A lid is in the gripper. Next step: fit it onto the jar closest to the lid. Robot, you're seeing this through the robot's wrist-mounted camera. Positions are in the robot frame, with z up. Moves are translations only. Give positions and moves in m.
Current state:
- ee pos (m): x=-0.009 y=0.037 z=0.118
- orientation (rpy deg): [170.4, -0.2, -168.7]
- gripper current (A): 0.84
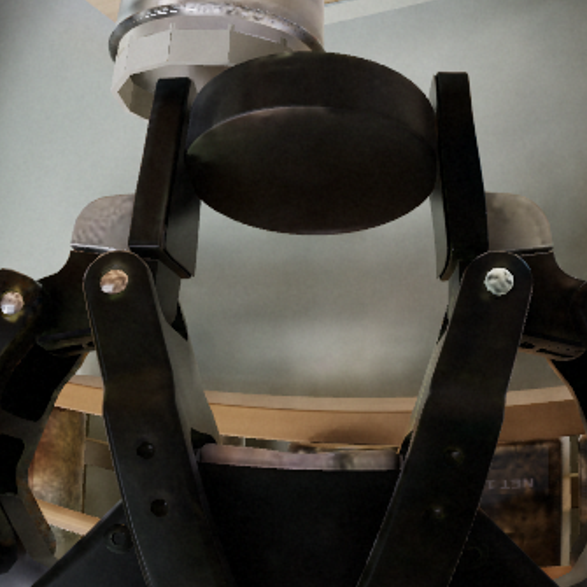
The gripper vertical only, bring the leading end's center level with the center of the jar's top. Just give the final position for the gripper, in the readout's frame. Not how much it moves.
x=-0.009 y=0.037 z=0.112

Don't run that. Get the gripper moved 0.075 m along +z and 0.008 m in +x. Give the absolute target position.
x=-0.001 y=0.037 z=0.193
